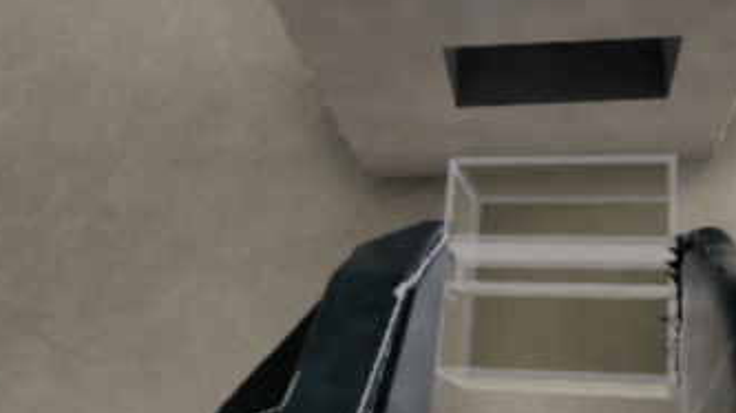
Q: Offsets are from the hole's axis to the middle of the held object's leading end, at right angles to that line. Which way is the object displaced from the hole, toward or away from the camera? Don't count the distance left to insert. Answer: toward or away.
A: away
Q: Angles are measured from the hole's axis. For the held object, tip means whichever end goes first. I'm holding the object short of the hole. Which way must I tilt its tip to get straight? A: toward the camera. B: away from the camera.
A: B
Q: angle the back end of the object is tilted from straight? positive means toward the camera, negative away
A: -2°
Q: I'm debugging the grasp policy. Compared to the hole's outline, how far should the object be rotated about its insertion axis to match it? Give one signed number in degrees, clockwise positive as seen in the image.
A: 7°
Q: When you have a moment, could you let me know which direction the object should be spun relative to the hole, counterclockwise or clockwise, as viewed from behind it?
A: Clockwise
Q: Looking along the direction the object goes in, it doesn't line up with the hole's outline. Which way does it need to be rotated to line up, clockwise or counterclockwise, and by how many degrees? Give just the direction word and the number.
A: clockwise 7
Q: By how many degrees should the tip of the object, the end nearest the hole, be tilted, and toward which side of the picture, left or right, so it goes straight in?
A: 5° to the left
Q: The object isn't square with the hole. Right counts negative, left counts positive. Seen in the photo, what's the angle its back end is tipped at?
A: 5°
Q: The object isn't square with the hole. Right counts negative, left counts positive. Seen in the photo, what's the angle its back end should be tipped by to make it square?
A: -5°
